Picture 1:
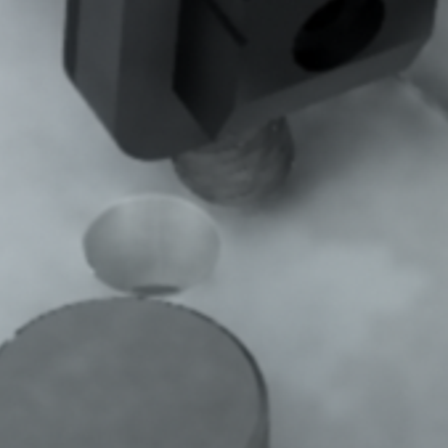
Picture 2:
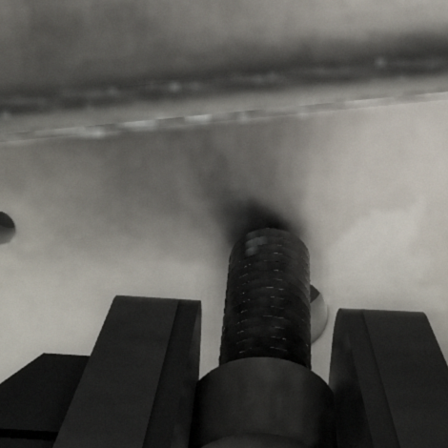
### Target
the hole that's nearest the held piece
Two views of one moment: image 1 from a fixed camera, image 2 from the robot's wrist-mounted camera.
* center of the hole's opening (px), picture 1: (151, 244)
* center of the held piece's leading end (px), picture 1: (235, 157)
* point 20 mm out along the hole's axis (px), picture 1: (144, 33)
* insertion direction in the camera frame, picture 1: [0.06, 0.72, 0.69]
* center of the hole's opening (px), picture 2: (285, 315)
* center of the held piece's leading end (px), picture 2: (269, 258)
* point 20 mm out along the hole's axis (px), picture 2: (281, 429)
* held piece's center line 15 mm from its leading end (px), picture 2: (264, 364)
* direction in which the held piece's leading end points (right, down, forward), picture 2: [0.02, -0.55, 0.84]
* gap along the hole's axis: 2.2 mm
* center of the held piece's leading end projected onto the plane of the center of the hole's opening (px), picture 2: (270, 249)
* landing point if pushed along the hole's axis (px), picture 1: (235, 180)
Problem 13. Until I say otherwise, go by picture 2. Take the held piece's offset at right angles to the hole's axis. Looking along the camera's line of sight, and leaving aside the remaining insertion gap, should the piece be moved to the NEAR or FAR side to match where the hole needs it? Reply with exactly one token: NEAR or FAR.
FAR
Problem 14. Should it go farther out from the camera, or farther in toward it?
Farther out from the camera, 7.7 mm.
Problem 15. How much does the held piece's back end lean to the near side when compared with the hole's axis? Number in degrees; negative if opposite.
-12
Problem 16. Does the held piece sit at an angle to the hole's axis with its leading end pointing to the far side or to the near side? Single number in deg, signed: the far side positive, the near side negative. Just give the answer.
-12
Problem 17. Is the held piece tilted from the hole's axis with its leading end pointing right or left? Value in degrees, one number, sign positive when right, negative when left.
-1
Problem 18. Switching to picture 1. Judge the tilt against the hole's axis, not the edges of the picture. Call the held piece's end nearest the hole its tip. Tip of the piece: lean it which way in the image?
Left
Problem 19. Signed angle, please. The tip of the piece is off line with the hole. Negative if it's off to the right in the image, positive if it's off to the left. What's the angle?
-10°
